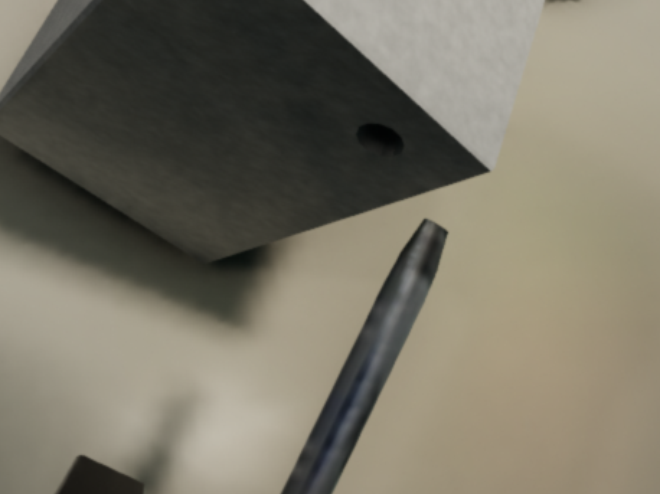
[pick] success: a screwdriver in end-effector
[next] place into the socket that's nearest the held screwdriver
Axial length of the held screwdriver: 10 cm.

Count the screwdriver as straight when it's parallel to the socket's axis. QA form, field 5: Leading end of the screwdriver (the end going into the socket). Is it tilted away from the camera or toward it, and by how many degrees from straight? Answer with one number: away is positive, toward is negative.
-12.3°
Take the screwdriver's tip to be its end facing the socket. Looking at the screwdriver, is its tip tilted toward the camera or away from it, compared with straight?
toward
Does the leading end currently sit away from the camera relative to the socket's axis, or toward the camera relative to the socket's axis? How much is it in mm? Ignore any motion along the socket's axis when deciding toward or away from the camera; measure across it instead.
Toward, 3.7 mm
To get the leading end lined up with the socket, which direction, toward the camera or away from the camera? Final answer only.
Away
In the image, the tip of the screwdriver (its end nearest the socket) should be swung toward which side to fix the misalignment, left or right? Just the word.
left
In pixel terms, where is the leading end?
(436, 225)
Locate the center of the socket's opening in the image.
(380, 140)
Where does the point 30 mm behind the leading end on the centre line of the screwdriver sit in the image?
(320, 460)
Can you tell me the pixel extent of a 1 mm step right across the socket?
7.9
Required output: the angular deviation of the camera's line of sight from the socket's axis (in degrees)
55.4°
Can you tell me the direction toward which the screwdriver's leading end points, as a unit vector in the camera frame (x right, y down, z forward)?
[0.45, -0.88, 0.17]
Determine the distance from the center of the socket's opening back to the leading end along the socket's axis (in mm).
11.2 mm
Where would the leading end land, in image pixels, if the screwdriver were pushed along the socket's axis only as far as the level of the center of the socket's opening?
(461, 149)
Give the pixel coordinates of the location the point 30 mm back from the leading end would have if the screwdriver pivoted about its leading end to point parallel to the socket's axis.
(357, 470)
